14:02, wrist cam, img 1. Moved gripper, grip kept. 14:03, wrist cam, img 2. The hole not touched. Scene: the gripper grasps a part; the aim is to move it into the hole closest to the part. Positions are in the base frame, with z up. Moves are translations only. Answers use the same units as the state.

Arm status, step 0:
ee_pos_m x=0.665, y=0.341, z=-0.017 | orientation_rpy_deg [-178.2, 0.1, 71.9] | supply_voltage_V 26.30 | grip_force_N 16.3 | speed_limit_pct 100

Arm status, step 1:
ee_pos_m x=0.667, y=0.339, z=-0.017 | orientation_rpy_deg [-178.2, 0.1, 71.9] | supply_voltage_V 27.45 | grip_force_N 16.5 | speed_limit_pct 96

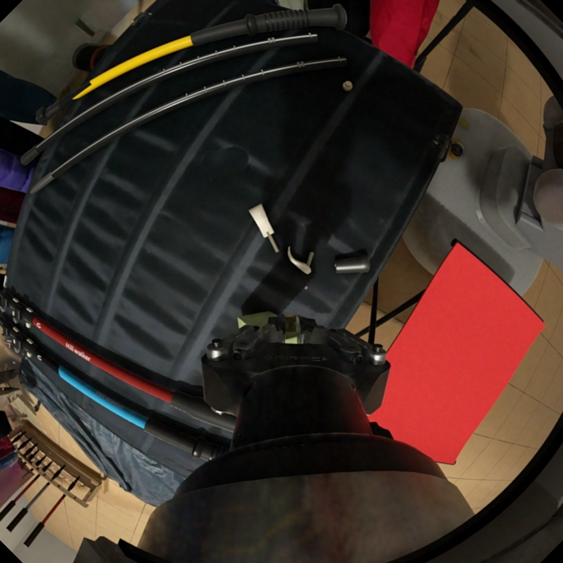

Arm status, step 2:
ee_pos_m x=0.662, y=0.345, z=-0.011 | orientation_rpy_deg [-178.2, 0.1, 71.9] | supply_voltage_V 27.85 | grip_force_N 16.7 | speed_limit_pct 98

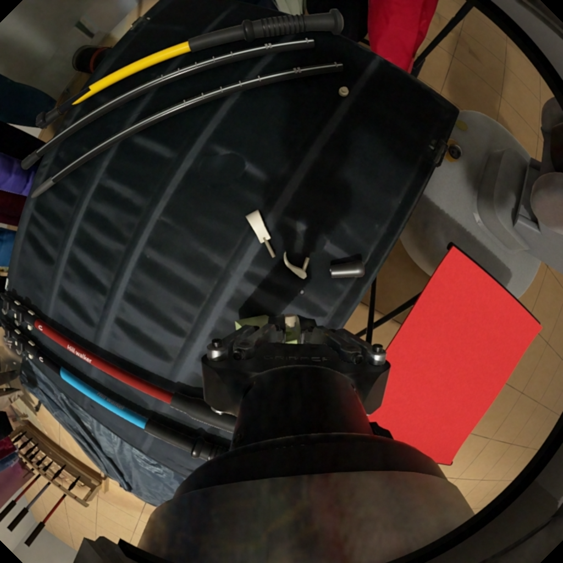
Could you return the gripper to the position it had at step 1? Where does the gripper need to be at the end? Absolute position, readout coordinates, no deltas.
x=0.667, y=0.339, z=-0.017
